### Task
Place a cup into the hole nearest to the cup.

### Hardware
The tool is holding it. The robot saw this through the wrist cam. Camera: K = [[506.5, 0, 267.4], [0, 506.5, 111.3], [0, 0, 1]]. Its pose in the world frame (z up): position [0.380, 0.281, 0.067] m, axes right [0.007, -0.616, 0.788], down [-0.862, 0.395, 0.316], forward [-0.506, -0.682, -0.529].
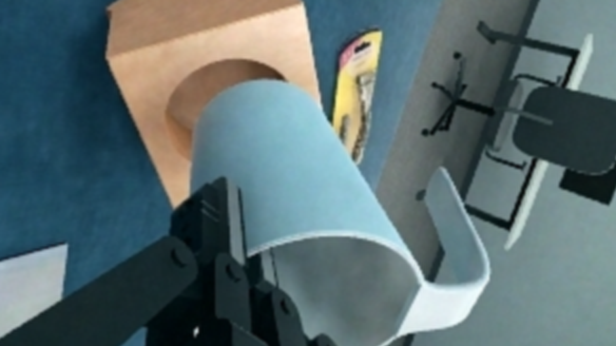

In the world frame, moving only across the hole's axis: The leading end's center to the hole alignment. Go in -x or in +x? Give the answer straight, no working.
-x
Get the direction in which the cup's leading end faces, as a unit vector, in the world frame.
[0.07, -0.67, -0.74]
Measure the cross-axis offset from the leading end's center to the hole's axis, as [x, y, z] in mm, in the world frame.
[-4.3, 7.5, -6.7]
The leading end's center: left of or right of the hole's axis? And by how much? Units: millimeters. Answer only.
right, 10.7 mm
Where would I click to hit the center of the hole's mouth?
(232, 118)
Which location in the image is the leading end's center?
(259, 134)
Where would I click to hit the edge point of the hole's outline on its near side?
(215, 61)
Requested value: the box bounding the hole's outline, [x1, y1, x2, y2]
[164, 58, 297, 169]
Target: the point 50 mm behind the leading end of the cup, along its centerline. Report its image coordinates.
(277, 206)
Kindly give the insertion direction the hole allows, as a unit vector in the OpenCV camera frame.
[-0.20, -0.54, 0.81]
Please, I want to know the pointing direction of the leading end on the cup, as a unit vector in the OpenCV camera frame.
[-0.17, -0.56, 0.81]
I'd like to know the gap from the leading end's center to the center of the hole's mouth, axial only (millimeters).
22.5 mm
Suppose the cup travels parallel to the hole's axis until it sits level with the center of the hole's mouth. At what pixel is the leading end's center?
(251, 109)
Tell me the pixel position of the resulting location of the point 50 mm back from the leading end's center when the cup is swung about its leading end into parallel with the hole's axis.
(281, 204)
